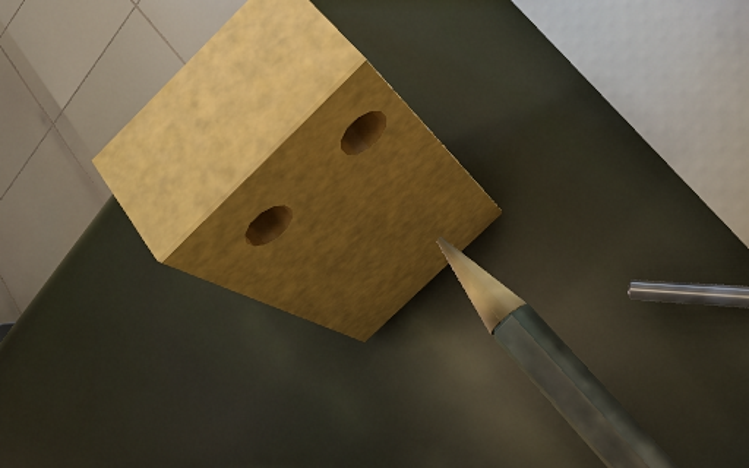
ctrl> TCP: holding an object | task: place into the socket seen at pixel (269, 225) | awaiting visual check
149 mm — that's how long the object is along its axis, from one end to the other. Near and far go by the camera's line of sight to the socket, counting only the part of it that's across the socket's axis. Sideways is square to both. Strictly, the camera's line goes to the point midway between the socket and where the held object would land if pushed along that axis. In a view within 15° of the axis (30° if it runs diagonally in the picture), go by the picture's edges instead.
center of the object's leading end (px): [438, 239]
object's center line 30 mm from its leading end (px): [578, 393]
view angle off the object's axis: 71°
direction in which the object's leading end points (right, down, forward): [-0.61, -0.70, 0.37]
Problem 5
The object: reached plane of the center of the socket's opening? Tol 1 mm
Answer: no
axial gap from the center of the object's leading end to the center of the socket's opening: 13.4 mm
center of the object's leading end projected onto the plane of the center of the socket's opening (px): [387, 181]
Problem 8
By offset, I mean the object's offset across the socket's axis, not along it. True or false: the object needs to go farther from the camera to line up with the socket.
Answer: False
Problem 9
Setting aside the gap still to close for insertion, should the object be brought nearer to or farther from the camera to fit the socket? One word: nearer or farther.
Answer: nearer
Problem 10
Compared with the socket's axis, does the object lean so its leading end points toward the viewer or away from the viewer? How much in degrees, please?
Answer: toward, 6°
